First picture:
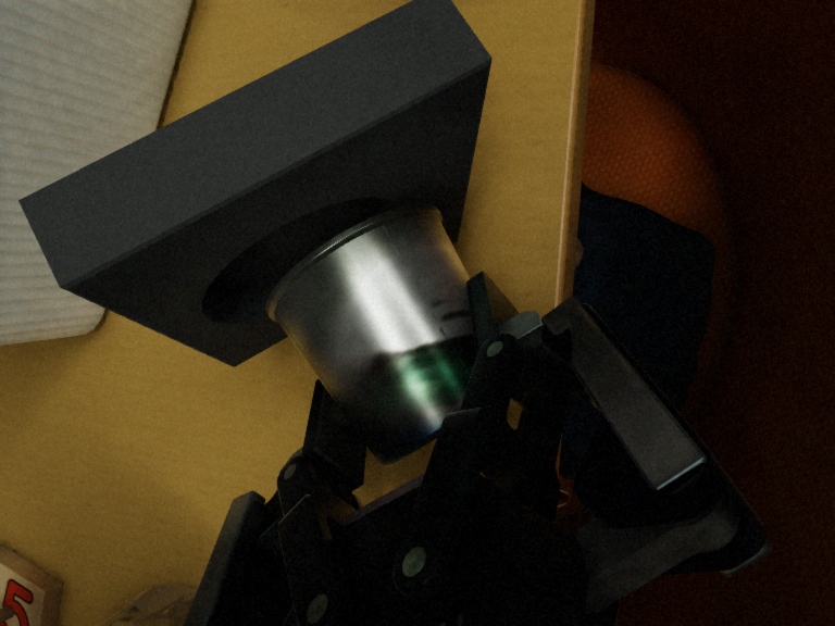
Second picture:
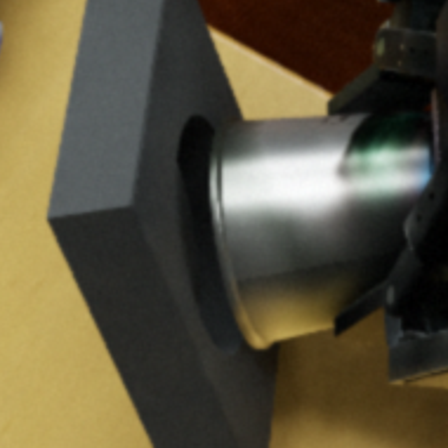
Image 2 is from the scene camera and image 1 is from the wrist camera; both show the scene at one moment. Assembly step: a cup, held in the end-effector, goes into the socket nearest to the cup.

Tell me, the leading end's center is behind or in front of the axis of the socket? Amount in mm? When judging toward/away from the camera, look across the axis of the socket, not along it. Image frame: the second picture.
21.0 mm behind
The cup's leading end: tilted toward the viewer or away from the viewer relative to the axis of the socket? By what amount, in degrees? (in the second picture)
1° toward
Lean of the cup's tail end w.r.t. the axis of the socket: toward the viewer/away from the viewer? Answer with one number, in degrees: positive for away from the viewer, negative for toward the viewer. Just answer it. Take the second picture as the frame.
1
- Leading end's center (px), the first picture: (355, 265)
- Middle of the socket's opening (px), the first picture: (306, 265)
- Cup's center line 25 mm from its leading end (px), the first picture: (393, 325)
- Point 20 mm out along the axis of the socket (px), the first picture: (336, 318)
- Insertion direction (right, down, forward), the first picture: [-0.51, -0.84, 0.19]
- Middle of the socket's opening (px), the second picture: (214, 234)
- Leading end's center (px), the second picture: (243, 232)
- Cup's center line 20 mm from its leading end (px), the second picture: (310, 222)
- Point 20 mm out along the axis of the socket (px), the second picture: (281, 224)
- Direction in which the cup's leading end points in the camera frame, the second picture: [-0.97, 0.15, 0.21]
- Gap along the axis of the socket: 3.0 mm
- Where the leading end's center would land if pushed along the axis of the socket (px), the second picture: (233, 234)
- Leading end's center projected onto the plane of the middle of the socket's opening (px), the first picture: (351, 257)
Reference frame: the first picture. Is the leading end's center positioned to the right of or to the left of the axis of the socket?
Right
